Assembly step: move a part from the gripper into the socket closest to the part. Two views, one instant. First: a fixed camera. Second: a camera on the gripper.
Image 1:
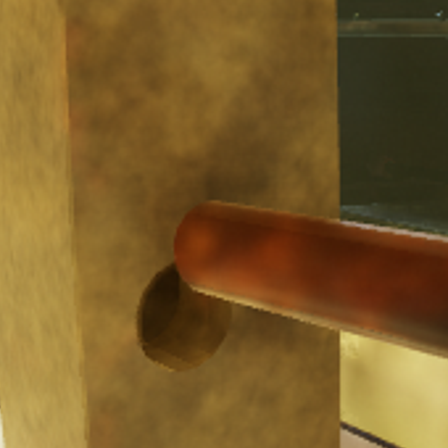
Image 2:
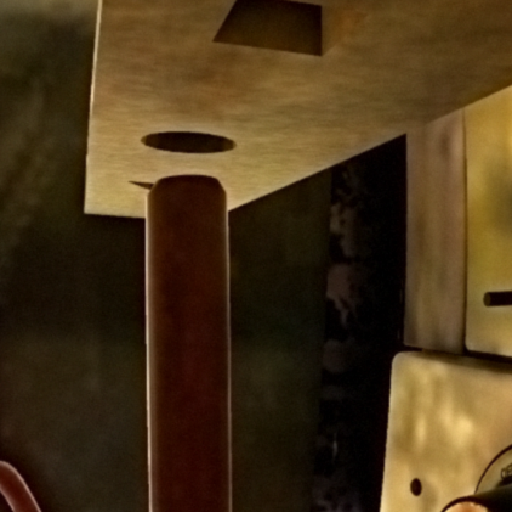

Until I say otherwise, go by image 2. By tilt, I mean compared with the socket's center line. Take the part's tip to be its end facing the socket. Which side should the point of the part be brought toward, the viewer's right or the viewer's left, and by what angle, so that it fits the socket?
The viewer's right, 4°
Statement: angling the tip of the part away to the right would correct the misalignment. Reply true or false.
true
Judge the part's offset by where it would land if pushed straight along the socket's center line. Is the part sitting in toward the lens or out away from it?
in
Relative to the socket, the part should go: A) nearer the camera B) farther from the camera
B
